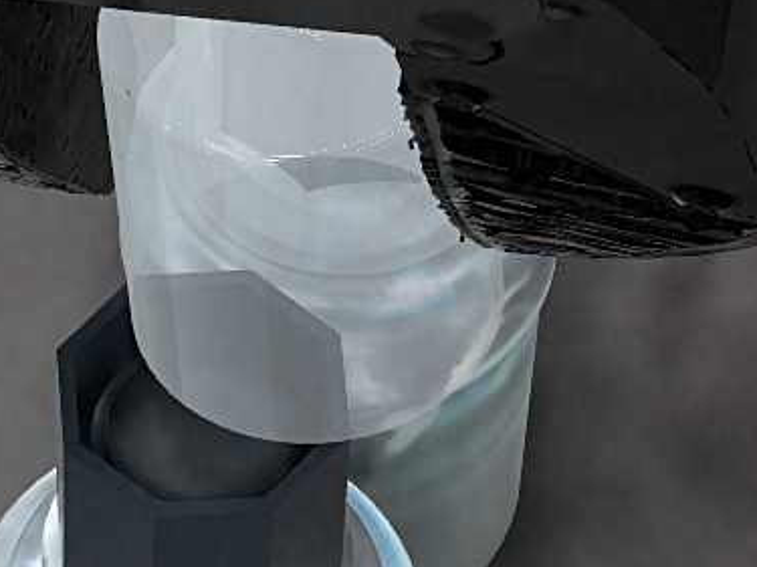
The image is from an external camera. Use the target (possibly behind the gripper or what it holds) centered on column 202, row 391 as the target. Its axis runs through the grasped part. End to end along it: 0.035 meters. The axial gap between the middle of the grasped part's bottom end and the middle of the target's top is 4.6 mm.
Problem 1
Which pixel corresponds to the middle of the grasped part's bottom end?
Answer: [317, 297]
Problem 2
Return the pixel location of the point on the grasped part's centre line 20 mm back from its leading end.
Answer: [303, 140]
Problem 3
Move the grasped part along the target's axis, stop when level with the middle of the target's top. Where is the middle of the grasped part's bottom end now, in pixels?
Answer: [315, 327]
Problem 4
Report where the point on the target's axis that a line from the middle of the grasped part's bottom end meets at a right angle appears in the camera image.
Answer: [203, 362]
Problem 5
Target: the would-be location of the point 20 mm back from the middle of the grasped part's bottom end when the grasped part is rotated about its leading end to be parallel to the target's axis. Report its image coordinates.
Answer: [325, 162]
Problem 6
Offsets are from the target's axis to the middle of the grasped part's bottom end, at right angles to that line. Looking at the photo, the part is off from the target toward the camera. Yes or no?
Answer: No
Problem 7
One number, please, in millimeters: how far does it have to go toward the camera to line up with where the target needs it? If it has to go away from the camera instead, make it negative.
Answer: +7.0 mm
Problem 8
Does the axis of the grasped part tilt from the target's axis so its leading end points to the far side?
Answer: No
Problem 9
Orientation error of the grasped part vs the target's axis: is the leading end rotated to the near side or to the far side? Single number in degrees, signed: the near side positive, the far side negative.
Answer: 6
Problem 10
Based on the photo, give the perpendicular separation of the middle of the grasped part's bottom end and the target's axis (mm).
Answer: 11.6
